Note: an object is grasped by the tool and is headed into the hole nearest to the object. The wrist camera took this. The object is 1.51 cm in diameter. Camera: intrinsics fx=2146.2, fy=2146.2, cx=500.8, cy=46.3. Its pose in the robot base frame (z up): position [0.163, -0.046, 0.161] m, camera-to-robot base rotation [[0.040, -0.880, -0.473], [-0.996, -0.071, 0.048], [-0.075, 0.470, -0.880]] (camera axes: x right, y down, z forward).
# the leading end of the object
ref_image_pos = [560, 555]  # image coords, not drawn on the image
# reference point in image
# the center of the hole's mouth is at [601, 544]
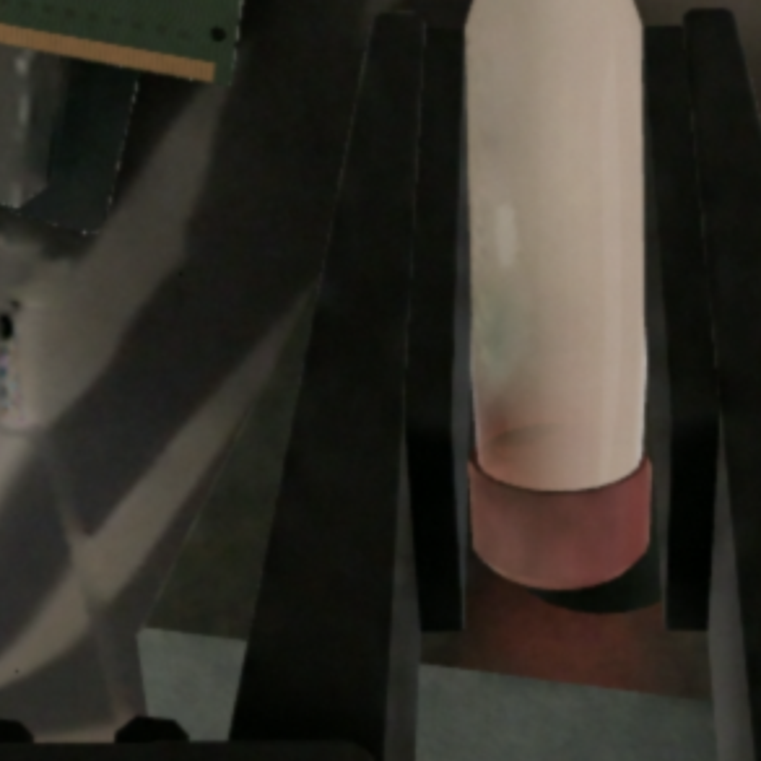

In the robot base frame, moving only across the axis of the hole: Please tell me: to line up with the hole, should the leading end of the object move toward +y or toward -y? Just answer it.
-y
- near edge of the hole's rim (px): [603, 614]
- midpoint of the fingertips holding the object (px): [554, 131]
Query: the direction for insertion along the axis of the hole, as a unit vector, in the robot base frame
[-1.00, -0.07, 0.00]
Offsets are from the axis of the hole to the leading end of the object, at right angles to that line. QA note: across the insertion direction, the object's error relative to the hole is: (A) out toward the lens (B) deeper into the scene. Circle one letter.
A
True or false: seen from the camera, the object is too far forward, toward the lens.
True
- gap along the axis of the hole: 3.7 mm
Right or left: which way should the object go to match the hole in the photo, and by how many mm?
Right, 3.5 mm
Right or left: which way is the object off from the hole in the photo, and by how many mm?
Left, 3.5 mm
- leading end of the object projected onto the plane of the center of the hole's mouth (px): [561, 588]
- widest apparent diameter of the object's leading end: 176 px
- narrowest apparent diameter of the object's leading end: 81 px
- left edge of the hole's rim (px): [502, 545]
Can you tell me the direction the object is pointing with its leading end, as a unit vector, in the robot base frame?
[-0.96, -0.08, 0.25]
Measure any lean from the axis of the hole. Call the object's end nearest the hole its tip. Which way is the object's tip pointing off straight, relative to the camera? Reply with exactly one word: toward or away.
toward
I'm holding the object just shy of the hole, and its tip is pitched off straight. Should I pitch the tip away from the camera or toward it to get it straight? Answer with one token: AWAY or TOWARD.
AWAY
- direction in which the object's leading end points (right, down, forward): [0.02, 0.97, 0.23]
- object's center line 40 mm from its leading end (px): [554, 93]
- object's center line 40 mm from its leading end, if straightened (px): [552, 144]
